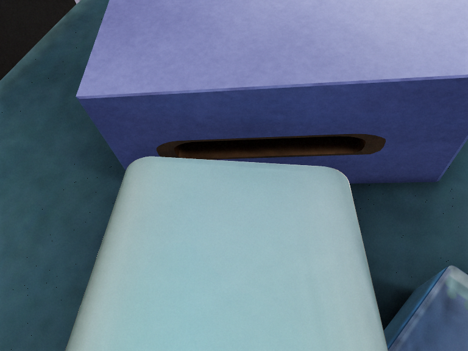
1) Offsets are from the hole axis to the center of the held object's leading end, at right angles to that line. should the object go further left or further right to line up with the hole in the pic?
further right
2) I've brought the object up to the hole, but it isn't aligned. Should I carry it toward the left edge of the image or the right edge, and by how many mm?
The right edge, 10.8 mm
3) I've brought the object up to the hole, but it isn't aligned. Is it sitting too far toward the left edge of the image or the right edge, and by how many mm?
The left edge, 10.8 mm
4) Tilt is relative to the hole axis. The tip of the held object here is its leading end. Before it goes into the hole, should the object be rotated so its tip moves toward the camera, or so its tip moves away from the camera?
It should be rotated so its tip moves toward the camera.
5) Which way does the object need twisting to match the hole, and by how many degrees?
Counterclockwise, 9°
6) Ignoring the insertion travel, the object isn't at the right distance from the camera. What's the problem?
It's too close to the camera.
